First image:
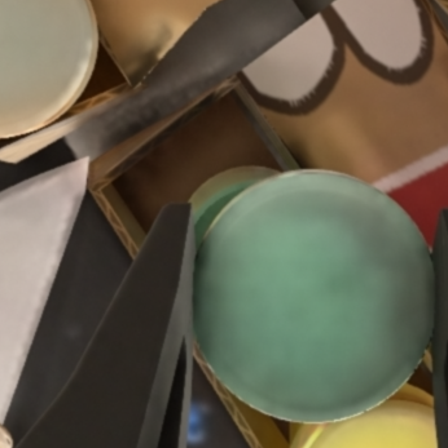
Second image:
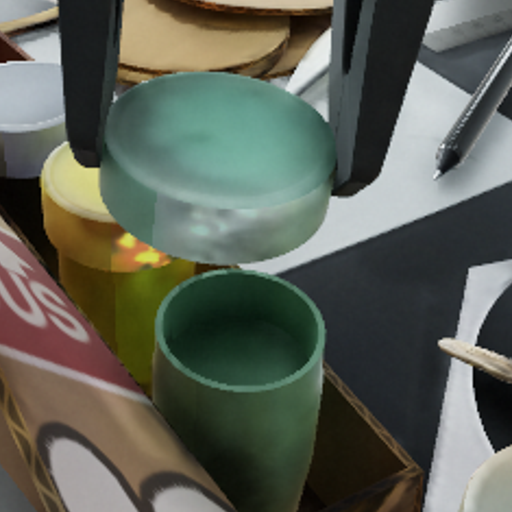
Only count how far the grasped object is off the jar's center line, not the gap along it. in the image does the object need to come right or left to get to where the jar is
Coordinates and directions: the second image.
right
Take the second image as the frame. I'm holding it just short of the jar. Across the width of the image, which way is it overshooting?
To the left.
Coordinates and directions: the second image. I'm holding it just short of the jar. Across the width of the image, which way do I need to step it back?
To the right.
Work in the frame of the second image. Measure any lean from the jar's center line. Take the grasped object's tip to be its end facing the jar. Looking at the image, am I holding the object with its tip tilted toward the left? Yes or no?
Yes
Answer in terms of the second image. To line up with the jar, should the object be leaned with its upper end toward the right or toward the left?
Its upper end should be leaned toward the left.
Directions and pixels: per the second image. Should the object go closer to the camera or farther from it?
Farther
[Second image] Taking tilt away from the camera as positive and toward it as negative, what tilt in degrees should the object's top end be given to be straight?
+2°
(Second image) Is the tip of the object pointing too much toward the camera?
No
